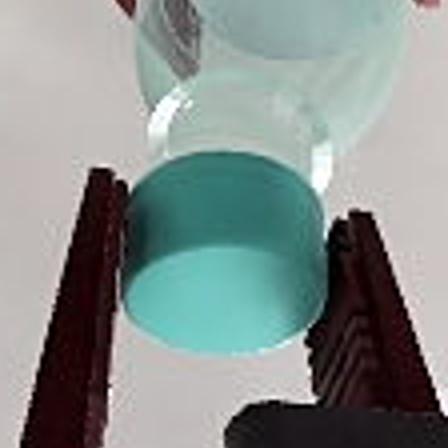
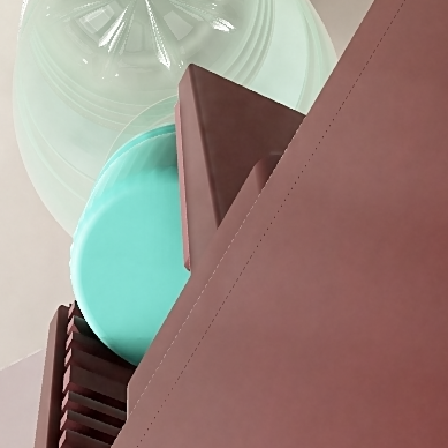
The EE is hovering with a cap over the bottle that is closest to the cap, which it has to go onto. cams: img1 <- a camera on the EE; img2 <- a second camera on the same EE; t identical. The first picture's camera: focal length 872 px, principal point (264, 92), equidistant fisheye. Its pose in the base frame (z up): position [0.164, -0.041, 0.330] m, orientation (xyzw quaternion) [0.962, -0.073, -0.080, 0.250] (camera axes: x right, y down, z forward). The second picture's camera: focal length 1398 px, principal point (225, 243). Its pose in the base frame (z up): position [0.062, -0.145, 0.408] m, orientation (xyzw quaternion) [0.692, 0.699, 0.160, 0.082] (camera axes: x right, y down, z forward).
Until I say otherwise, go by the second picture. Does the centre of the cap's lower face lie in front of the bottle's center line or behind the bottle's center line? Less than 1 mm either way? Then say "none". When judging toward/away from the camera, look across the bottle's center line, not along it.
in front

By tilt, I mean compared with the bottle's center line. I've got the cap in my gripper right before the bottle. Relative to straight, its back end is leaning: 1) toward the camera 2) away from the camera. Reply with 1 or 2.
2

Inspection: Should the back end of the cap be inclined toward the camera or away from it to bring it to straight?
The back end should be inclined 2.1° toward the camera.

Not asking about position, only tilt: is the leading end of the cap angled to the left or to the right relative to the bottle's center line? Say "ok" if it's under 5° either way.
right

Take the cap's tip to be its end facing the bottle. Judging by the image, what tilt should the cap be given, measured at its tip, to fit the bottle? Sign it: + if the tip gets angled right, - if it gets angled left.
-14.1°

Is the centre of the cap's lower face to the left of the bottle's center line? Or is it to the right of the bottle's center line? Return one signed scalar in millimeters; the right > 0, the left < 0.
-1.9
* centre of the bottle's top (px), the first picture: (238, 155)
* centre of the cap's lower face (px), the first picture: (222, 220)
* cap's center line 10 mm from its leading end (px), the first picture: (222, 268)
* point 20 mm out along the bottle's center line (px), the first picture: (220, 224)
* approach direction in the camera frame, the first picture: [0.12, -0.49, 0.86]
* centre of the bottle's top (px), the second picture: (207, 198)
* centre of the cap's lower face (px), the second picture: (202, 227)
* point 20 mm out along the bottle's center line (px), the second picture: (220, 241)
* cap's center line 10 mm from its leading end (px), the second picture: (192, 257)
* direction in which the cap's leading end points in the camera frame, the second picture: [0.12, -0.43, 0.90]
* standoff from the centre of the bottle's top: 16.0 mm
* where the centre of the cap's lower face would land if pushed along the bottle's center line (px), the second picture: (192, 193)
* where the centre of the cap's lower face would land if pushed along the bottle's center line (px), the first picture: (236, 166)

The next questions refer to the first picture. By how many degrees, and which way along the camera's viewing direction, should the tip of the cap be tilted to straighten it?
9.6° away from the camera

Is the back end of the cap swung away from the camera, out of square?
Yes
